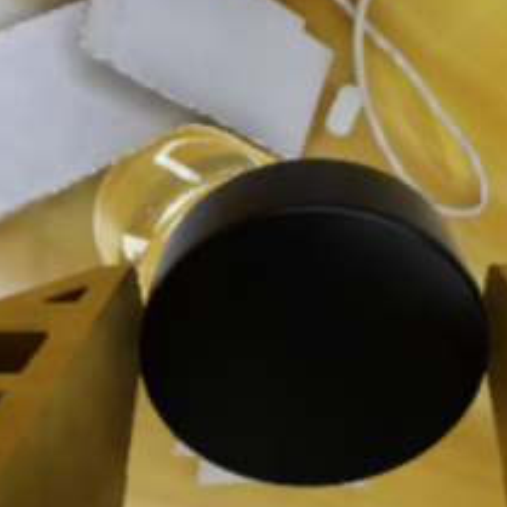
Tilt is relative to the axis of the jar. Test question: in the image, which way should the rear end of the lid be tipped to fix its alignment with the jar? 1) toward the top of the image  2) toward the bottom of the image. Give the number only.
1

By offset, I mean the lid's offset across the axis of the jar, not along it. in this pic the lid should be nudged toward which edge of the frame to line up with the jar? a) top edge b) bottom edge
b

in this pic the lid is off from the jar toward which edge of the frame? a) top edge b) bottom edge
a

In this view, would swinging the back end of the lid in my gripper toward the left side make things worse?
Yes
